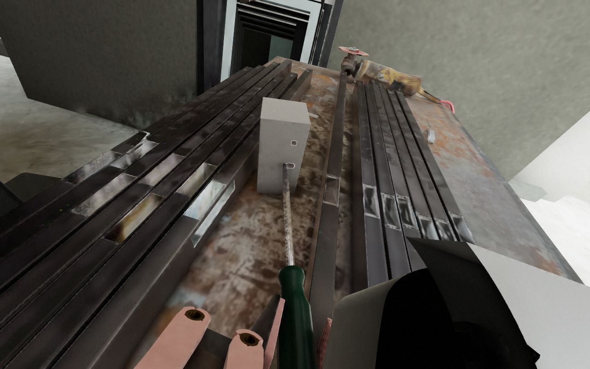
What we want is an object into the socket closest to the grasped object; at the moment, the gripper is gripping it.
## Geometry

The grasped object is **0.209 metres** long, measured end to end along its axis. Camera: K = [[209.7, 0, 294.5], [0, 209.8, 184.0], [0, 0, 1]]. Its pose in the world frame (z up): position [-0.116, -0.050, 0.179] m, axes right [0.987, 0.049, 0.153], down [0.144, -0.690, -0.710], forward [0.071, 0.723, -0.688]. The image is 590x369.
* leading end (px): (284, 163)
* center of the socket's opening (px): (289, 165)
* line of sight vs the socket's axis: 40°
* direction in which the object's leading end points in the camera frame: [-0.07, -0.67, 0.74]
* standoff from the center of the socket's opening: 0.7 mm
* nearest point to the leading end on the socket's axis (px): (289, 166)
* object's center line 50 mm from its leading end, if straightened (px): (285, 195)
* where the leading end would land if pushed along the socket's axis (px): (284, 163)
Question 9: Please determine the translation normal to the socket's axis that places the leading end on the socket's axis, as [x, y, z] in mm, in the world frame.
[6.7, 0.7, -3.1]
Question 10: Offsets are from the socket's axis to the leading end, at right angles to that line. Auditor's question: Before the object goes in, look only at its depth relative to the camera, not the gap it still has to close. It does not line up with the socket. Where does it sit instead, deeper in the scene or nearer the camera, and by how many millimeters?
Nearer the camera, 4.2 mm
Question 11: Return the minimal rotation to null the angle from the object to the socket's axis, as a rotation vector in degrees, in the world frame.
[2, 0, -1]
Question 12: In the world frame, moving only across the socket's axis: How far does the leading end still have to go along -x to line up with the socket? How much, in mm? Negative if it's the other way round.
-6.7
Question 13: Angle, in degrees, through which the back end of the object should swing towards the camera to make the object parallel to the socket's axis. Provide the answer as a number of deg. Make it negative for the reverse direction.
-2
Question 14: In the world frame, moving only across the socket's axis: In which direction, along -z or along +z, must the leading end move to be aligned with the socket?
-z
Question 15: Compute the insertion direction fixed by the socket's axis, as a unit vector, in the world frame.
[-0.11, 0.99, 0.00]
